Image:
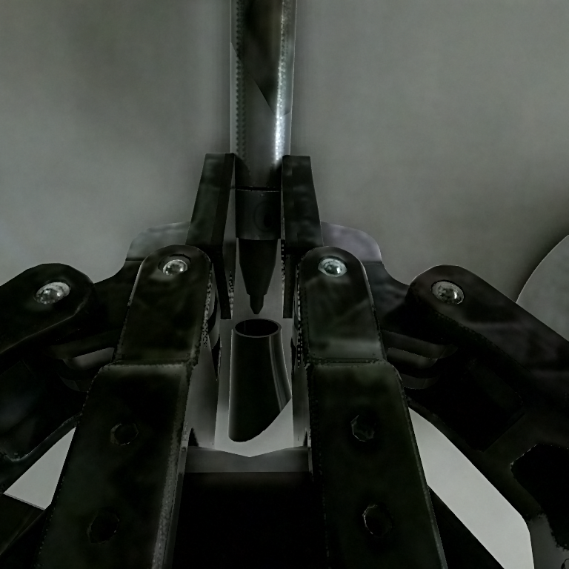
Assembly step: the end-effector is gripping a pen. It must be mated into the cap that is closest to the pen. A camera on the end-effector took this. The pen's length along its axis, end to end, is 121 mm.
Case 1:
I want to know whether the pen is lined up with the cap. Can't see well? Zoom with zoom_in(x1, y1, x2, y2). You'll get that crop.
zoom_in(170, 210, 350, 390)
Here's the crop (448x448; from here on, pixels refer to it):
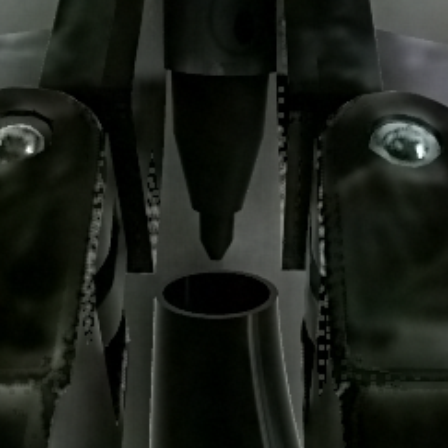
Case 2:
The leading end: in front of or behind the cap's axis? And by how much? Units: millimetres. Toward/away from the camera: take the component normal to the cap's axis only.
in front, 7 mm
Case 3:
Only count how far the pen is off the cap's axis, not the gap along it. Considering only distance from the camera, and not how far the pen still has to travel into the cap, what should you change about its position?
Move it farther from the camera
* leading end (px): (215, 260)
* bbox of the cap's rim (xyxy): [162, 272, 270, 315]
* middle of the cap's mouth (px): (216, 292)
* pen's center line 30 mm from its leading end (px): (222, 4)
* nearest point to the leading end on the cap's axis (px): (217, 238)
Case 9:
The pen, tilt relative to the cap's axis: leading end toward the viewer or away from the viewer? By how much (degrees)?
away, 1.4°
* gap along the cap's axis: 7 mm
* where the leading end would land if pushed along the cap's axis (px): (215, 317)
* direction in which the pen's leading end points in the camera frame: [-0.04, 0.95, 0.31]
